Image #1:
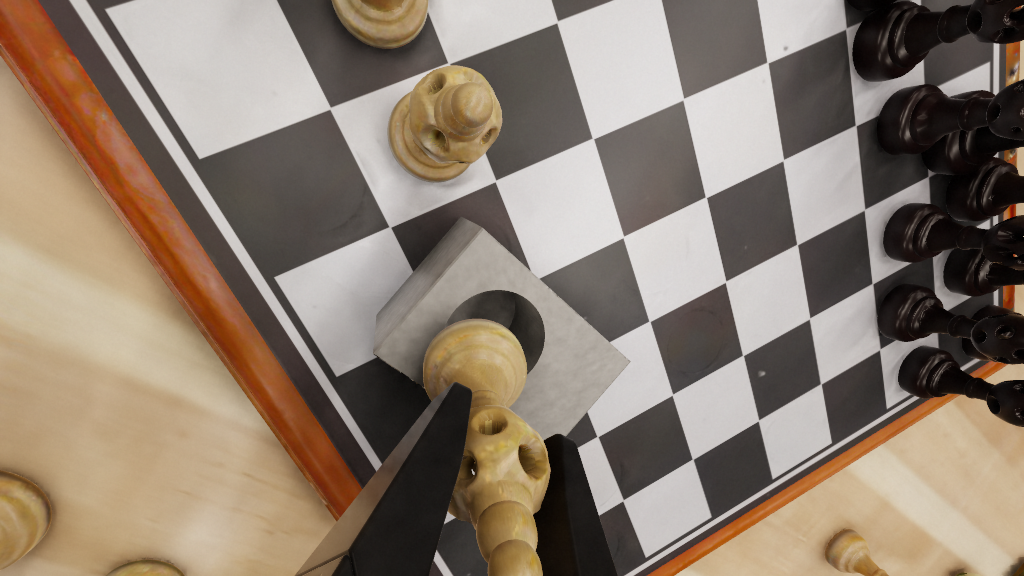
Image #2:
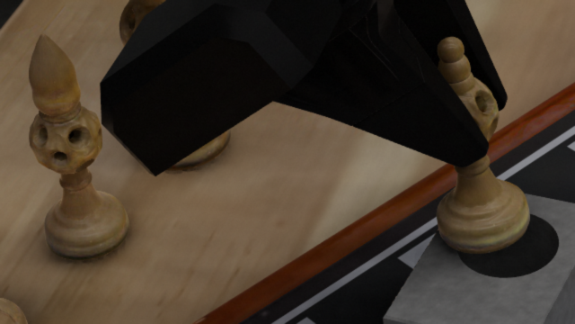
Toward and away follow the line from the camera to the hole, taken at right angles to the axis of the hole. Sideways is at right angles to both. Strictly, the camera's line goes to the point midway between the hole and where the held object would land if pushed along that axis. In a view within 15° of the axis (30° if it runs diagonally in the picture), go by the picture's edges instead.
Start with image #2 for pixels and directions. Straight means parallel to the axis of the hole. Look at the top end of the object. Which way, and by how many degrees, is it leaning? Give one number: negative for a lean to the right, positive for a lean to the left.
+6°
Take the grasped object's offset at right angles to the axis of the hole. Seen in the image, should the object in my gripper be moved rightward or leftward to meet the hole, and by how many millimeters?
Rightward, 6 mm
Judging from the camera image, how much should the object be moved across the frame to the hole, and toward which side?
6 mm toward the right
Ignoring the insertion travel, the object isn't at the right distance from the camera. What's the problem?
It's too far from the camera.
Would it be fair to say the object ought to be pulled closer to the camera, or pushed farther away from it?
pulled
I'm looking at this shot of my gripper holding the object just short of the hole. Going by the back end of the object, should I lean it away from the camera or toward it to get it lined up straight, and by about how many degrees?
Toward the camera, 5°
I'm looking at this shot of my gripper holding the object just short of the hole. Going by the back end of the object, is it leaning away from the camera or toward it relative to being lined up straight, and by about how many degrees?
Away from the camera, 5°
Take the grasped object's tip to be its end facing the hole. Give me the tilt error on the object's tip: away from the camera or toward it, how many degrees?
Toward the camera, 5°
